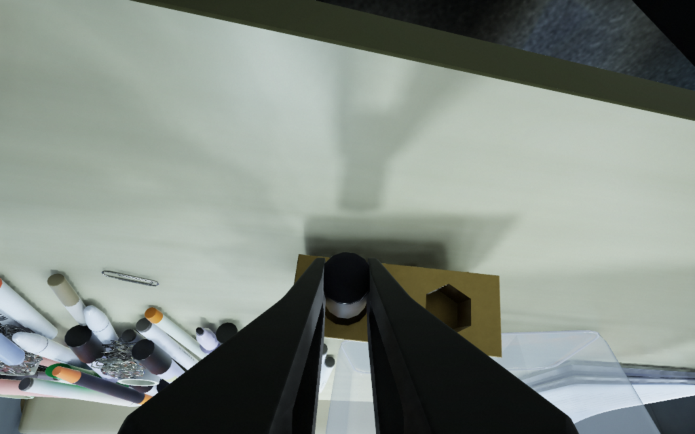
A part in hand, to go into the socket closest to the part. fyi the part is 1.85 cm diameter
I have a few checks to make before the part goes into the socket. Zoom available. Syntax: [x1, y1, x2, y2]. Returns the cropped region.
[290, 240, 390, 340]
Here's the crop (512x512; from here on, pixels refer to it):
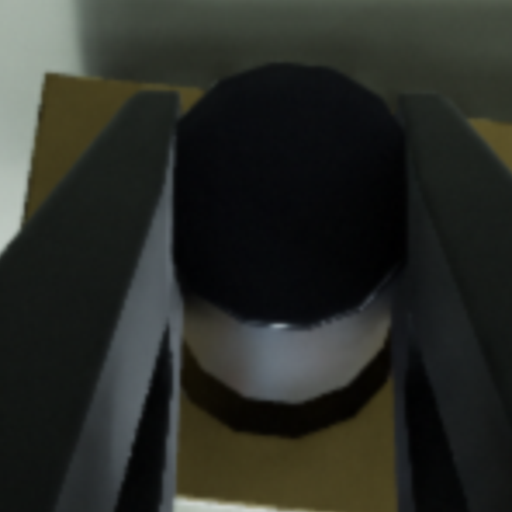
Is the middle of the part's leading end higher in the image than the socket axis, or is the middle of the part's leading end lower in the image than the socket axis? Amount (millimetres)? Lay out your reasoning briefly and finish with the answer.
Leading end at [284, 285], socket at [281, 298]
Gap along the axis ≈ 8.3 mm
Pushed straight in, it lands at [284, 298]
Its miss has a component of 0.3 px toward the top of the picture
Scale that way ≈ 11.99 px/mm
Offset = 0.3 / 11.99 = 0.0 mm
Answer: 0.0 mm
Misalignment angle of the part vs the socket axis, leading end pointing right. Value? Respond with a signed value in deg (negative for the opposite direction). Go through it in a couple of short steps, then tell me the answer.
Leading end at [284, 285]
30 mm back along its center line: [287, 227]
If it were straight, that would be at [283, 229]
The difference has a component of 4.4 px right
At about 15.21 px/mm, that's 4.4 / 15.21 = 0.3 mm
Its rear end leans asin(0.3 / 30) = 1° that way, so its leading end points left
Answer: -1
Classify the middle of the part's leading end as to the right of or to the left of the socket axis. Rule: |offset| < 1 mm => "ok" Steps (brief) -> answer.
Leading end at [284, 285], socket at [281, 298]
Gap along the axis ≈ 8.3 mm
Pushed straight in, it lands at [284, 298]
Its miss has a component of 3.5 px right
Scale that way ≈ 11.69 px/mm
Offset = 3.5 / 11.69 = 0.3 mm
Answer: ok
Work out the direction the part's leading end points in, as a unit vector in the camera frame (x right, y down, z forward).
[-0.01, 0.33, 0.94]
